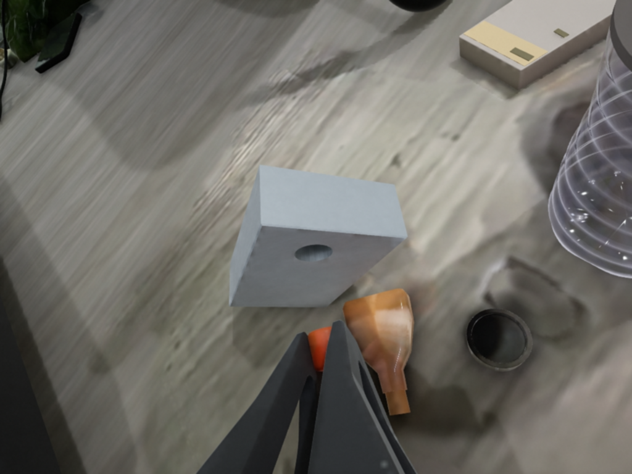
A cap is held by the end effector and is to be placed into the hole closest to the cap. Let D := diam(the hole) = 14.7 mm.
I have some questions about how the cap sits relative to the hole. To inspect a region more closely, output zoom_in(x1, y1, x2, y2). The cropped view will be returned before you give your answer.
zoom_in(230, 230, 400, 400)
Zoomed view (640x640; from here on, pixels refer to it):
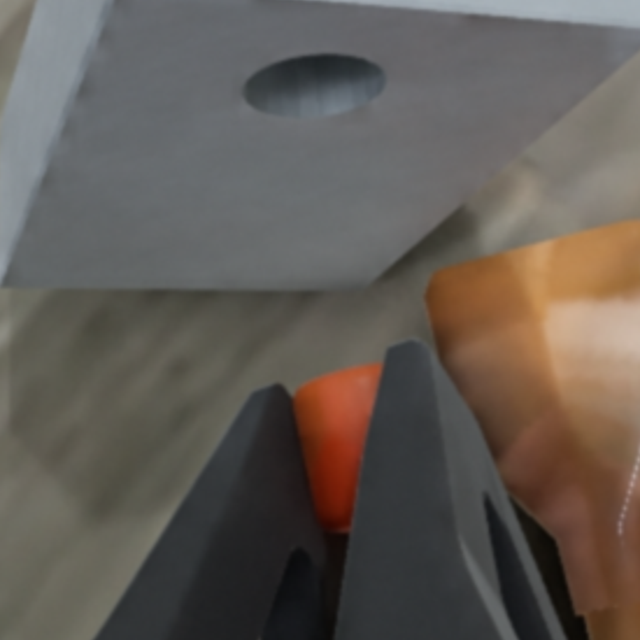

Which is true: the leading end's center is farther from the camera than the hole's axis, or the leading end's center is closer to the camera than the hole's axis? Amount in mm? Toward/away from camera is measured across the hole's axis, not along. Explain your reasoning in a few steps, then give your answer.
Leading end at (353, 377), hole at (314, 87)
Gap along the axis ≈ 27.7 mm
Pushed straight in, it lands at (325, 117)
Its miss has a component of 31.4 px farther from the camera
Scale that way ≈ 3.98 px/mm
Offset = 31.4 / 3.98 = 7.9 mm
=> farther, 7.9 mm

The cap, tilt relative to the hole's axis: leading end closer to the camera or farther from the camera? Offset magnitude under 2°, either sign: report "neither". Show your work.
If it were straight, the cap would be seen about 77° from end-on
It's seen about 80° from end-on
Its rear end leans 80 - 77 = 3° farther from the camera, so its leading end points closer to the camera
=> closer

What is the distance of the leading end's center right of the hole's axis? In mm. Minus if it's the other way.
0.8

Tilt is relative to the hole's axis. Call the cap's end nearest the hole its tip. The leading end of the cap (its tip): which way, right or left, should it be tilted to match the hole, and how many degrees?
Right, 6°

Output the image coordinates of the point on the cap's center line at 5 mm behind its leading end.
(364, 429)

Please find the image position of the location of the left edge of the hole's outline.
(242, 95)

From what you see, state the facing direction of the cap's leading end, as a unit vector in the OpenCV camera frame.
[-0.20, -0.88, 0.43]

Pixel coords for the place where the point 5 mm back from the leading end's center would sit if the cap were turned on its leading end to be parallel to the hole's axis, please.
(359, 429)
